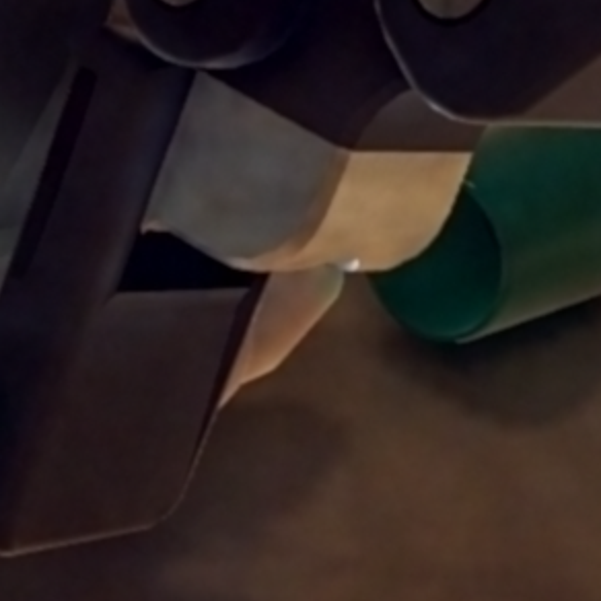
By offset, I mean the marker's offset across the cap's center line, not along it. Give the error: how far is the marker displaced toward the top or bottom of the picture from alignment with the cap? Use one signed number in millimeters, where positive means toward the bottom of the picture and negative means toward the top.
-3 mm
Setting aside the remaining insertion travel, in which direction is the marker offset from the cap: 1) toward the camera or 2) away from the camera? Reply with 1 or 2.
2
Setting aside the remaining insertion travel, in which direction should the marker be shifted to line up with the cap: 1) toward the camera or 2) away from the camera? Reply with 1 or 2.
1
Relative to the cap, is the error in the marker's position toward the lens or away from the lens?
Away from the lens
